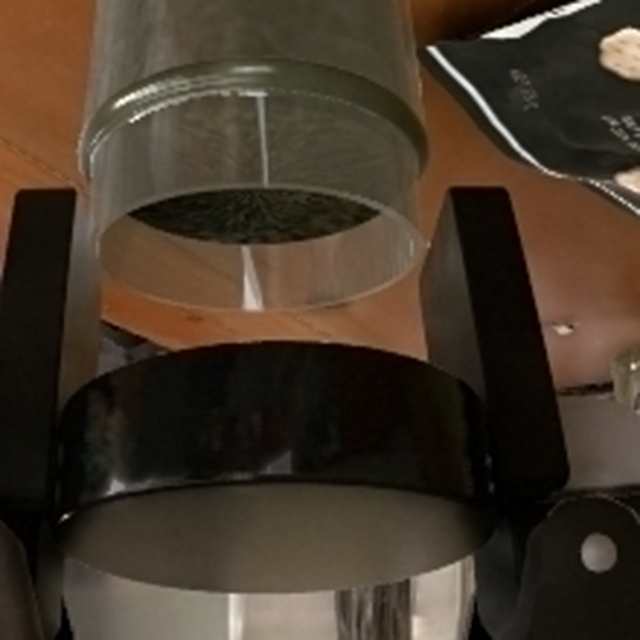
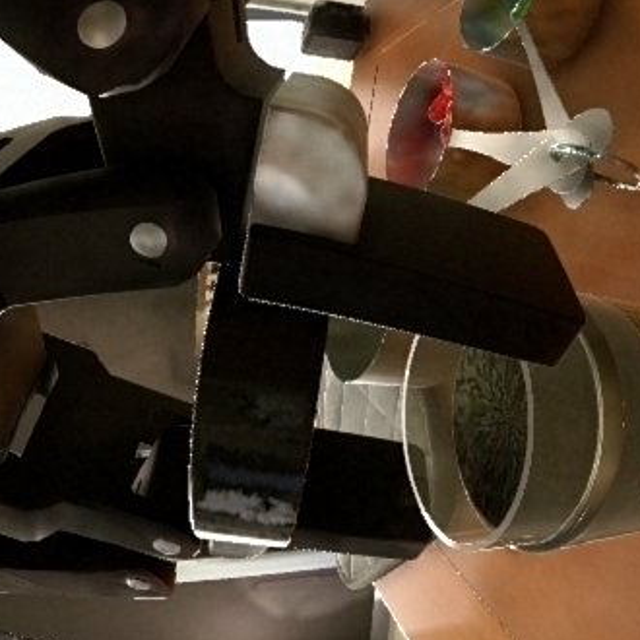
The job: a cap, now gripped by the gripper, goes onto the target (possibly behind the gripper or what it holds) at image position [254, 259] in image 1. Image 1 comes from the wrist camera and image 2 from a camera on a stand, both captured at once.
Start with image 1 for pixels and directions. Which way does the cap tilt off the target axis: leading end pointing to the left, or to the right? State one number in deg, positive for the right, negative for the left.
0
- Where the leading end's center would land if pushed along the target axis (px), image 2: (446, 385)
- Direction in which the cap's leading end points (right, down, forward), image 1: [0.02, -0.83, 0.56]
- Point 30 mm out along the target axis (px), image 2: (252, 424)
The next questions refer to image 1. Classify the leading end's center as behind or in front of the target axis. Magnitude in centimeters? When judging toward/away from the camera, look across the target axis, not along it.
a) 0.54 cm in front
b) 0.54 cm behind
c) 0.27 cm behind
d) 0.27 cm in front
a
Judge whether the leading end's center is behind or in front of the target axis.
In front
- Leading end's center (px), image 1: (272, 438)
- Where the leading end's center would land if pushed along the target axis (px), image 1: (270, 241)
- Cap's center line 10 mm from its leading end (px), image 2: (231, 375)
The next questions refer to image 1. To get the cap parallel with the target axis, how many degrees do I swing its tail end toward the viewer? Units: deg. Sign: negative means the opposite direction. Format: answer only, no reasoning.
-11
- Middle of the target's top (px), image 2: (453, 419)
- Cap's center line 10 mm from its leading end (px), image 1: (273, 529)
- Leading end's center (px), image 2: (302, 384)
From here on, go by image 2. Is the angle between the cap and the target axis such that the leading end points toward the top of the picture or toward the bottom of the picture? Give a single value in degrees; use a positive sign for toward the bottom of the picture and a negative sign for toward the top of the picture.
9
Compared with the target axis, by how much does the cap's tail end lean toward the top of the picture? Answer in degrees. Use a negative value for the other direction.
9
